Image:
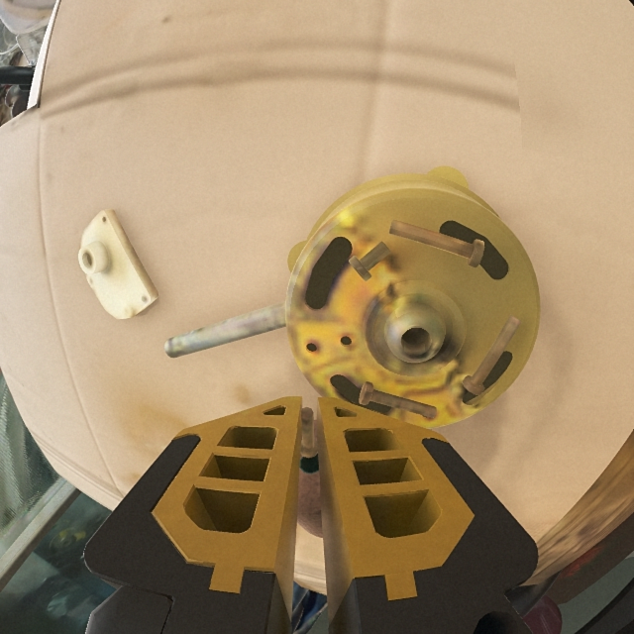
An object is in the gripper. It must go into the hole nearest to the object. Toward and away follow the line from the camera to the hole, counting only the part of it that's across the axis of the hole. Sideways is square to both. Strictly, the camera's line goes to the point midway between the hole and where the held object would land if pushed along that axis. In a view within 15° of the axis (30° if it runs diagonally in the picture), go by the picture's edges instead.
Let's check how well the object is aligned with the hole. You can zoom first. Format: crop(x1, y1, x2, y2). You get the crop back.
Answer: crop(250, 380, 350, 480)
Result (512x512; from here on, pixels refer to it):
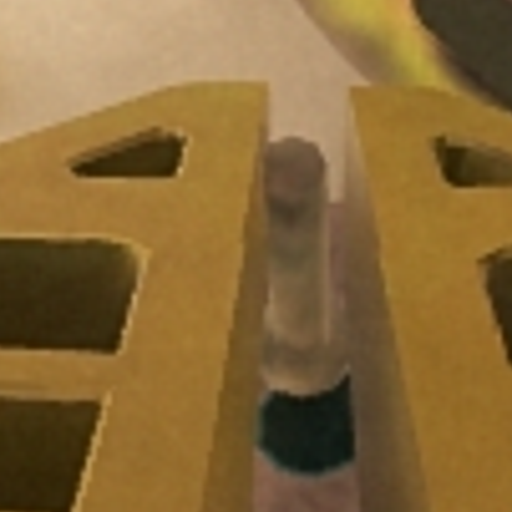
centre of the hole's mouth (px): (317, 420)
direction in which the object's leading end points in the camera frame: [0.00, 0.75, 0.66]
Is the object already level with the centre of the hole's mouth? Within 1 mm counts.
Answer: no
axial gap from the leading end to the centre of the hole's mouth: 4.8 mm
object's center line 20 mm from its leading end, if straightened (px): (207, 181)
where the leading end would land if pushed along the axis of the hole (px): (322, 385)
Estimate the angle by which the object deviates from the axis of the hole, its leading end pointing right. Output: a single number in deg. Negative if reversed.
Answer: -11
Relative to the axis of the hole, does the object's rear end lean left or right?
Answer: right
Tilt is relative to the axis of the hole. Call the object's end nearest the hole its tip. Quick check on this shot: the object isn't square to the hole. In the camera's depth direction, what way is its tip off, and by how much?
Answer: Away from the camera, 11°
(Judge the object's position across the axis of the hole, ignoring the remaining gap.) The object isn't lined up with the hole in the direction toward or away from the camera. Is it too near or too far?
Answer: Too far
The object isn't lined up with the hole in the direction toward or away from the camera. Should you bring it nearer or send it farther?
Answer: Nearer
